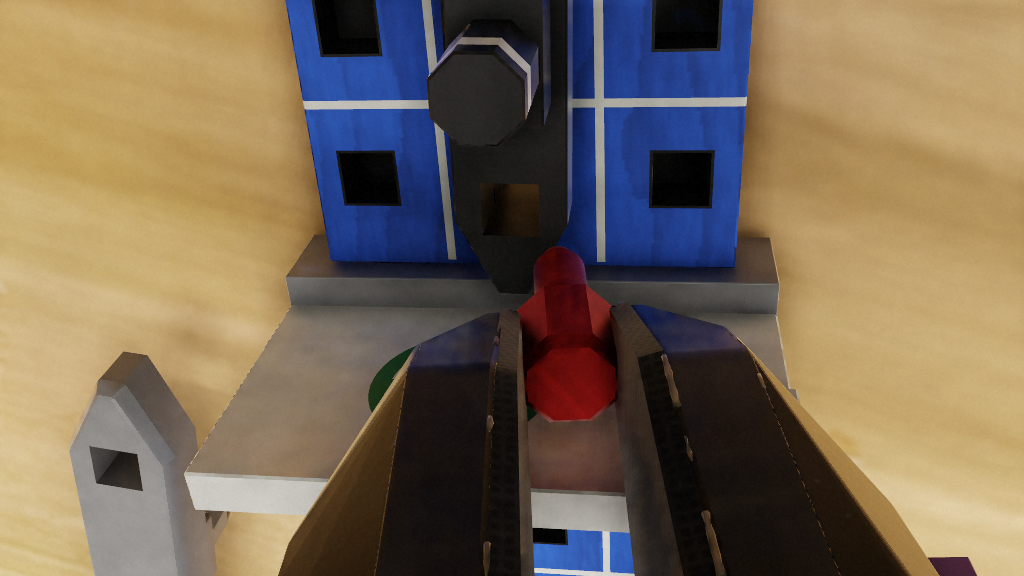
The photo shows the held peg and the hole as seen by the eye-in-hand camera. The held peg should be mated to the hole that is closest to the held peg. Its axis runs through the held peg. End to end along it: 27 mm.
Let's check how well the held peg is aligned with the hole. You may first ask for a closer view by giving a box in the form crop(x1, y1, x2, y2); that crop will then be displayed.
crop(410, 100, 740, 430)
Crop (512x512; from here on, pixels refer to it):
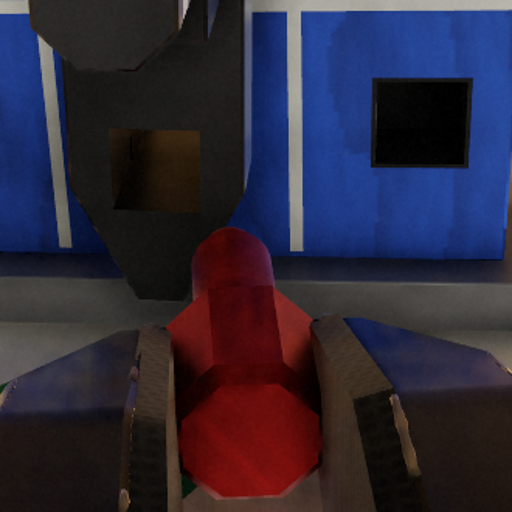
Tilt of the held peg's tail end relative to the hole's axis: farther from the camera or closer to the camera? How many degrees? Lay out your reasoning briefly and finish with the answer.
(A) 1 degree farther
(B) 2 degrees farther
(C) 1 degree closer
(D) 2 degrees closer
If it were straight, the held peg would be seen about 30° from end-on
It's seen about 28° from end-on
Its tail end leans 30 - 28 = 2° closer to the camera, so its leading end points farther from the camera
Answer: D
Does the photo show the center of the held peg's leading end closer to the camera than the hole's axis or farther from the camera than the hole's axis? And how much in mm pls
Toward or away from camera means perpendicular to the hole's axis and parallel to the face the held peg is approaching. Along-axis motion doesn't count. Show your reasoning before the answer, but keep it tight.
Leading end at [229, 248], hole at [155, 171]
Gap along the axis ≈ 5.6 mm
Pushed straight in, it lands at [235, 216]
Its miss has a component of 23.6 px farther from the camera
Scale that way ≈ 10.47 px/mm
Offset = 23.6 / 10.47 = 2.3 mm
Answer: Farther, 2.3 mm
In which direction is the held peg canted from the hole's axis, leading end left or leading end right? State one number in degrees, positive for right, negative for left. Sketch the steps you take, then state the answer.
Leading end at [229, 248]
20 mm back along its center line: [243, 383]
If it were straight, that would be at [201, 385]
The difference has a component of 40.1 px right
At about 14.25 px/mm, that's 40.1 / 14.25 = 2.8 mm
Its tail end leans asin(2.8 / 20) = 8° that way, so its leading end points left
Answer: -8
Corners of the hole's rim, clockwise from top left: [108, 128], [200, 130], [201, 213], [112, 209]
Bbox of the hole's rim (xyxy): [108, 128, 201, 213]
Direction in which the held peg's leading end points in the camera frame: [-0.01, -0.50, 0.87]
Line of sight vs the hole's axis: 27 degrees
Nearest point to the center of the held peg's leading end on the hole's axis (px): [145, 201]
